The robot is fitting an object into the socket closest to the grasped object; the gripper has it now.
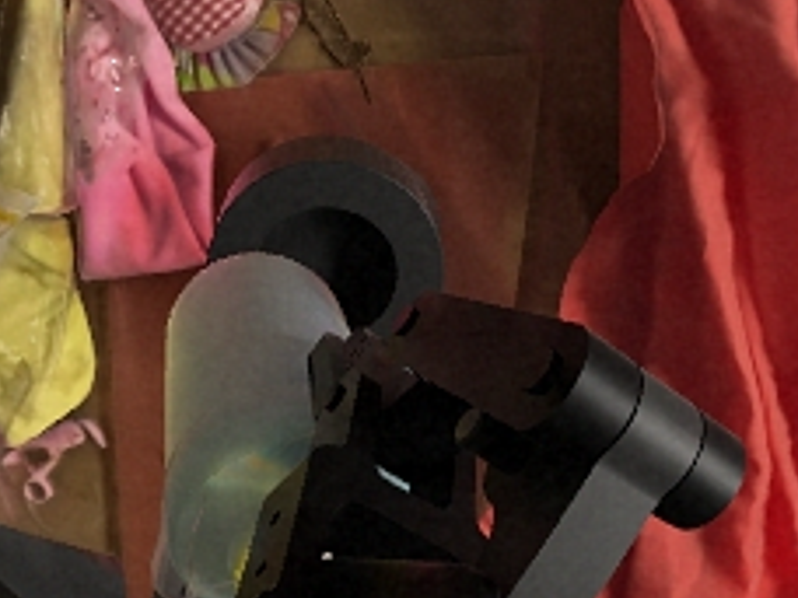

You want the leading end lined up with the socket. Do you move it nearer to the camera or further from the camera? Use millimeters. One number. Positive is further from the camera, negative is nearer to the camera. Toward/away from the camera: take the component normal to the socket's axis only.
14.0

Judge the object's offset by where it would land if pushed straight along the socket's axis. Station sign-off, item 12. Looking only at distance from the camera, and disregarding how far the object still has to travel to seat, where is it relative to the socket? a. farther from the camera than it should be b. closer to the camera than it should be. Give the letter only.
b

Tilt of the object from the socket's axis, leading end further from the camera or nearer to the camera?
further

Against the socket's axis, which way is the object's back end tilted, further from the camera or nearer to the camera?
nearer

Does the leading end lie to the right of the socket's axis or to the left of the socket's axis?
left

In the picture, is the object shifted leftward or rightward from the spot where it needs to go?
It's shifted leftward.

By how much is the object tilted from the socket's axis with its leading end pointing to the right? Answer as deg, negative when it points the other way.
-8

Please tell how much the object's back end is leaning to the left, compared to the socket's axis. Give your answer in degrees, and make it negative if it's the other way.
-8

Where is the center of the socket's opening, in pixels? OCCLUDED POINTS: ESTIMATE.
(325, 275)

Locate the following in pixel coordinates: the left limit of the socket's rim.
(253, 270)

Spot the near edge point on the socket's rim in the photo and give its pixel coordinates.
(331, 207)

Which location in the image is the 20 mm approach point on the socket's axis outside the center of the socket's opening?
(325, 296)

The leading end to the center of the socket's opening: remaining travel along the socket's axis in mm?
Unclear at this size: roughly 55 to 90 mm. A closer look would help.

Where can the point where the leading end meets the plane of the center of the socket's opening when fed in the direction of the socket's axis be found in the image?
(270, 238)

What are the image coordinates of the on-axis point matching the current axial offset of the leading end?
(326, 376)
